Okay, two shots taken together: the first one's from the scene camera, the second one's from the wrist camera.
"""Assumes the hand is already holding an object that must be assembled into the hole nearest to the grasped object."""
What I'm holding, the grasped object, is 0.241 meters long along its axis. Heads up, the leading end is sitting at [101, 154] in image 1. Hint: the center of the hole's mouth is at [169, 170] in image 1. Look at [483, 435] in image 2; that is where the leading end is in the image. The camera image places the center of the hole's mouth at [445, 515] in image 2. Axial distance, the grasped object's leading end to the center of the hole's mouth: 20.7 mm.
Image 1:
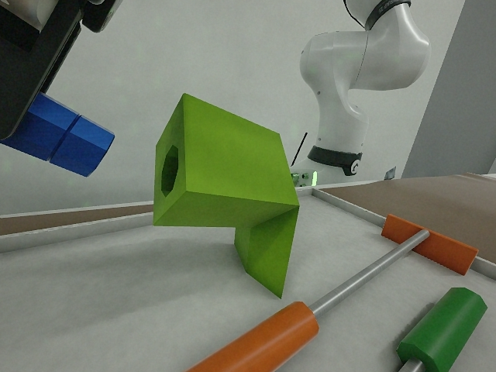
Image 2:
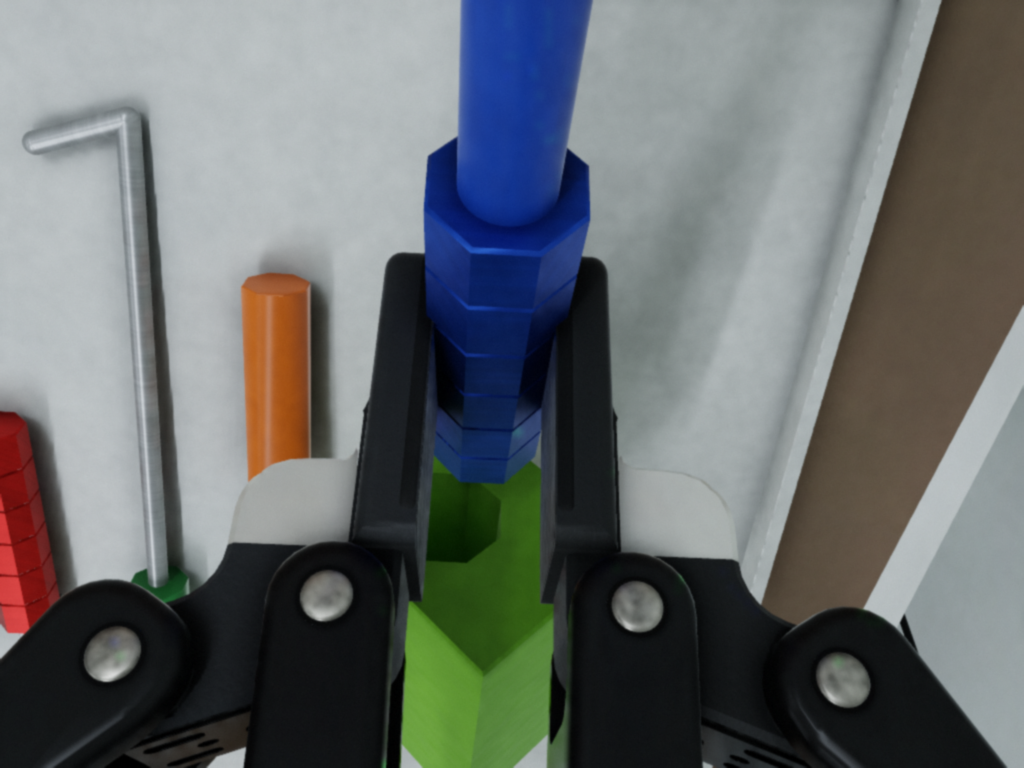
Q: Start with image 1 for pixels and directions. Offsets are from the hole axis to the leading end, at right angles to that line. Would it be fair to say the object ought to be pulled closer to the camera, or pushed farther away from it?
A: pulled

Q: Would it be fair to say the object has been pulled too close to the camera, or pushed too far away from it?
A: pushed

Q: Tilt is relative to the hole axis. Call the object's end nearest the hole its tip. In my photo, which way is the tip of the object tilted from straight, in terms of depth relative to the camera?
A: Away from the camera

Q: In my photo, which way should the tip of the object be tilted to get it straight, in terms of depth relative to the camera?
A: Toward the camera

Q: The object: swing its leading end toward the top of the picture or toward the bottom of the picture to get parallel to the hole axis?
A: up

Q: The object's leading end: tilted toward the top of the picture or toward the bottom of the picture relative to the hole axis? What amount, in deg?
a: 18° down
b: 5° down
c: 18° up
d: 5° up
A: a

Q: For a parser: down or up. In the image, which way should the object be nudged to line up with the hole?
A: down

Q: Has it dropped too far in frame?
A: No

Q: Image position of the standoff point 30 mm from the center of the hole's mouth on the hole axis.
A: [61, 151]

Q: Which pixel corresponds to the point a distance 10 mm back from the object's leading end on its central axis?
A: [65, 137]

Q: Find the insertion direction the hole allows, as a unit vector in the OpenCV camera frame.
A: [0.78, 0.14, 0.61]

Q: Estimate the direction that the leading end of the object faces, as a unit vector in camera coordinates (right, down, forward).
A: [0.63, 0.43, 0.65]

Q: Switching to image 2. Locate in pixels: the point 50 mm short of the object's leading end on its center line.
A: [502, 245]

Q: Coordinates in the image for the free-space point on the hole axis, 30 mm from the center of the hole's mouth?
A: [453, 390]

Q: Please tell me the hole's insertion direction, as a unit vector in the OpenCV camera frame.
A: [-0.09, 0.72, 0.69]

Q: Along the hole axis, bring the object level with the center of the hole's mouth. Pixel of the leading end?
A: [475, 517]

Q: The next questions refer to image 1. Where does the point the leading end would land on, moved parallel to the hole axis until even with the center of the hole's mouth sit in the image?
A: [166, 166]
